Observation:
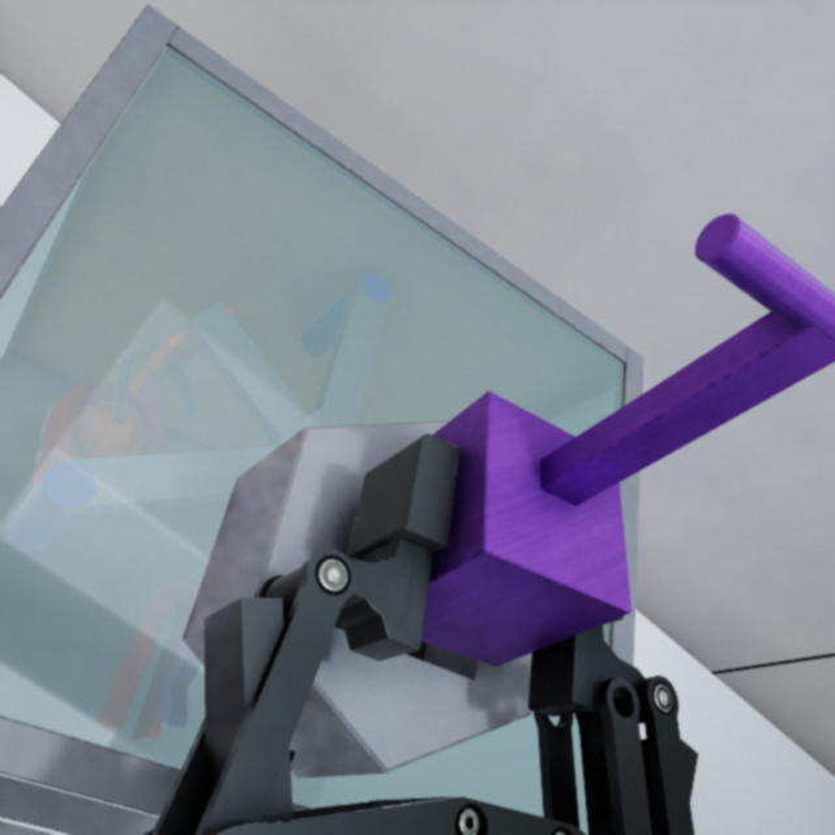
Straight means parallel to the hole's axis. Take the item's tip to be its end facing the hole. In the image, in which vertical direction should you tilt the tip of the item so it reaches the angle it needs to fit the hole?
Up
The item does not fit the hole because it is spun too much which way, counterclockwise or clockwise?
counterclockwise
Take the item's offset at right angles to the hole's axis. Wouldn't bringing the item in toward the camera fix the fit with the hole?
Yes
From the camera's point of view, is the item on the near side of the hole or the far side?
The far side.
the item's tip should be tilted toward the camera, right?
no
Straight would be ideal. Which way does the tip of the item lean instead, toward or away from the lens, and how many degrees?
Toward the lens, 3°
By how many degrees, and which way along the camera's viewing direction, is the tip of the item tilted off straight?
3° toward the camera
